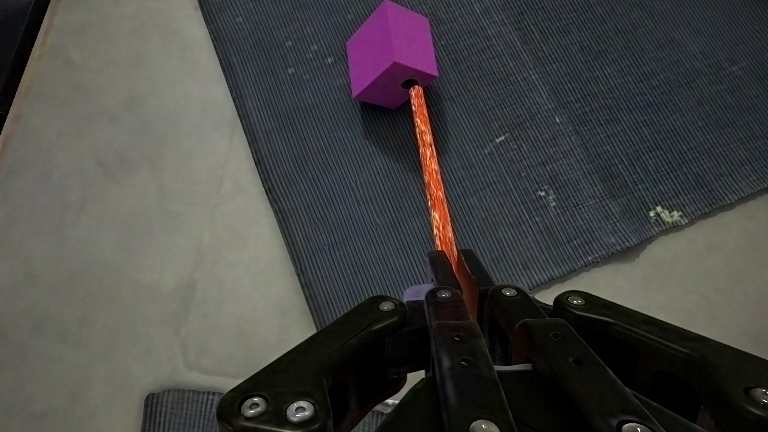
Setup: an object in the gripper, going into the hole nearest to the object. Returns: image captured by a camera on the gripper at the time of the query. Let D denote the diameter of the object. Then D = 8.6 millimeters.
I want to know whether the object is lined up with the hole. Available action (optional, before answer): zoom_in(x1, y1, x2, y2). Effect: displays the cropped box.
zoom_in(370, 40, 470, 140)
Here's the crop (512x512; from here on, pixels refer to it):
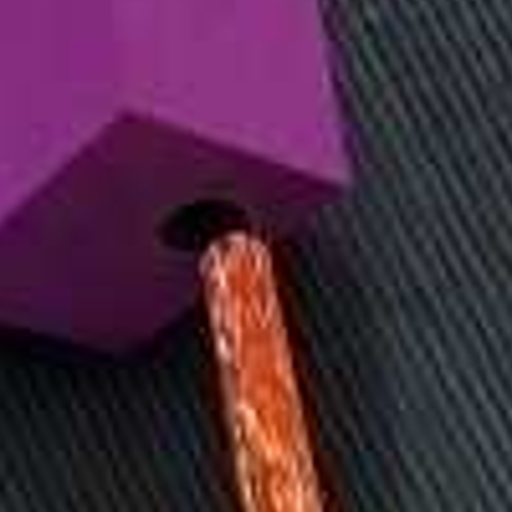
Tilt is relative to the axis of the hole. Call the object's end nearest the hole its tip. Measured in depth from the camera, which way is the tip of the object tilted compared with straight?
Away from the camera
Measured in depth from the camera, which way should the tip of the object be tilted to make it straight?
Toward the camera
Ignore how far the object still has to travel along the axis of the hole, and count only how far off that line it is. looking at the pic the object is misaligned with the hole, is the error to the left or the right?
to the right
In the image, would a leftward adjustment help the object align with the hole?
Yes
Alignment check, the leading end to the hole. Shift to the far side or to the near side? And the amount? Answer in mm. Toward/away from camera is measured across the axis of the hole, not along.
5.5 mm to the far side
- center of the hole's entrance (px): [203, 227]
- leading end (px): [234, 262]
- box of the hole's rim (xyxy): [156, 200, 250, 252]
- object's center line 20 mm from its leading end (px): [252, 352]
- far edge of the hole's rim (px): [207, 251]
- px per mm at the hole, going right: 7.7
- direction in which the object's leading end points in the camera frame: [-0.05, -0.75, 0.66]
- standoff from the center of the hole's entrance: 8.9 mm
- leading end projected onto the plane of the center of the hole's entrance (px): [225, 199]
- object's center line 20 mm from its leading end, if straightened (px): [257, 405]
